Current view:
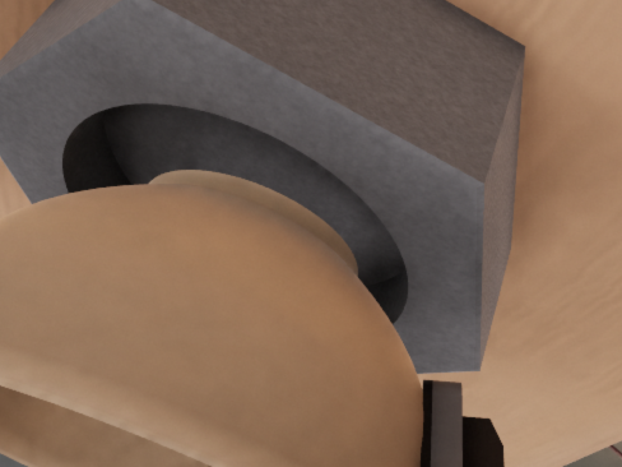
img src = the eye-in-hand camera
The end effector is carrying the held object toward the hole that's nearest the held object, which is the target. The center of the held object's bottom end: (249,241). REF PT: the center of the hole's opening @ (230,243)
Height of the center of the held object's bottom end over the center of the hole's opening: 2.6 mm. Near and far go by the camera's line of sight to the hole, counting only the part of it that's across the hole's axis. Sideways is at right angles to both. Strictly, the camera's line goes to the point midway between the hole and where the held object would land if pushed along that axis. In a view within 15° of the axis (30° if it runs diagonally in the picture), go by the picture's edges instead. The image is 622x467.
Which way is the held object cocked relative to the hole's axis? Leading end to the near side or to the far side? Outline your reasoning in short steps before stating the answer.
Leading end at (249,241)
30 mm back along its center line: (192,369)
If it were straight, that would be at (187,362)
The difference has a component of 5.3 px to the far side
At about 1.9 px/mm, that's 5.3 / 1.9 = 2.8 mm
Its back end leans asin(2.8 / 30) = 5° that way, so its leading end points to the near side
So: Near side

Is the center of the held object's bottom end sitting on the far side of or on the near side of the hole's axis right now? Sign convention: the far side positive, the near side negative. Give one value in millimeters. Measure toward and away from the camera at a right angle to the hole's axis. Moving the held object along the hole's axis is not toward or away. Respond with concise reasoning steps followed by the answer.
Leading end at (249,241), hole at (230,243)
Gap along the axis ≈ 2.6 mm
Pushed straight in, it lands at (254,231)
Its miss has a component of 21.3 px to the near side
Scale that way ≈ 2.34 px/mm
Offset = 21.3 / 2.34 = 9.1 mm
So: -9.1

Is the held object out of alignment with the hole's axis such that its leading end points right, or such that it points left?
Left
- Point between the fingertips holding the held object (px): (408,439)
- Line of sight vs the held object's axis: 65°
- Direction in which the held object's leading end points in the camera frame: [0.32, -0.82, 0.48]
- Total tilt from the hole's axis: 6°
